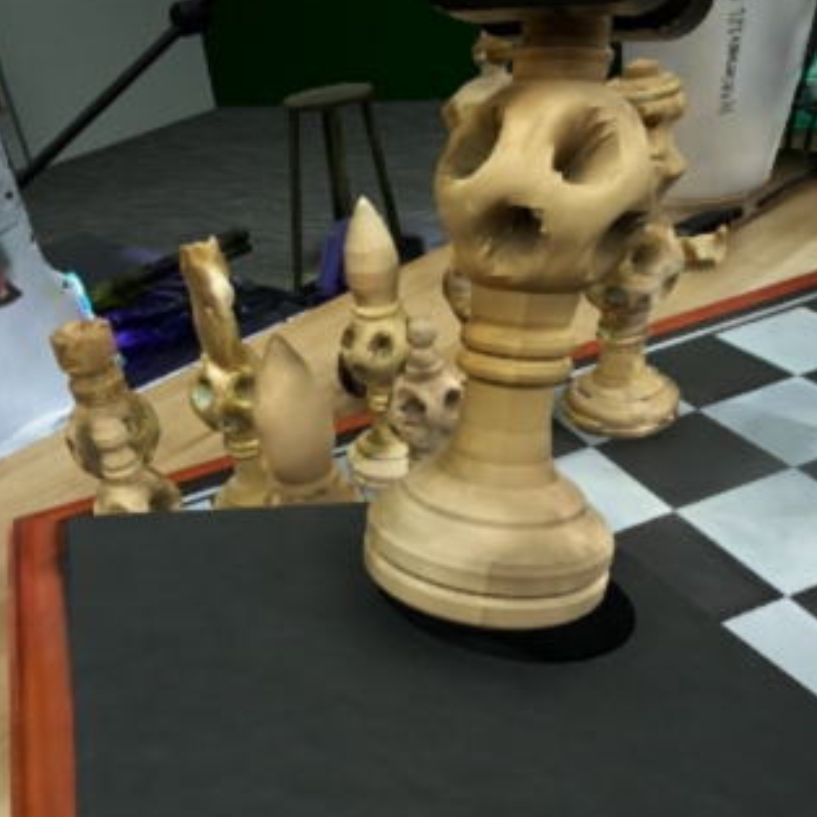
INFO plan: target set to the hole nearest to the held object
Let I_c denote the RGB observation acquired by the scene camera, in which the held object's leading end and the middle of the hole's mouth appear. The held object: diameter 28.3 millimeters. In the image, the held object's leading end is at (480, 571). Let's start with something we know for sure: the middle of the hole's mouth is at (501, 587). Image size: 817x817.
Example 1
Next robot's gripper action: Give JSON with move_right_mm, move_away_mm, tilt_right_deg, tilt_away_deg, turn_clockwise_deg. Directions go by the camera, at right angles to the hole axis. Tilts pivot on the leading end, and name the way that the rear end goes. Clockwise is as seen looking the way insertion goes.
{"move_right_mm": 2.9, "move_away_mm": 9.4, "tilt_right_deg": 2, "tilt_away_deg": -1, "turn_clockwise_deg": 0}

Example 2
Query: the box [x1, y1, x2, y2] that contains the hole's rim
[374, 530, 636, 663]

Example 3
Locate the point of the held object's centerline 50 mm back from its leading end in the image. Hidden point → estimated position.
(542, 115)

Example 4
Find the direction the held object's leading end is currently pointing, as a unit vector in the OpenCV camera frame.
[-0.04, 0.93, 0.36]

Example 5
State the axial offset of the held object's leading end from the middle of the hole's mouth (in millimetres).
6.6 mm

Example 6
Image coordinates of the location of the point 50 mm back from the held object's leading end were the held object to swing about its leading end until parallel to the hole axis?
(562, 115)

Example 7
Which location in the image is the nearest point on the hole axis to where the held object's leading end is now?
(509, 543)
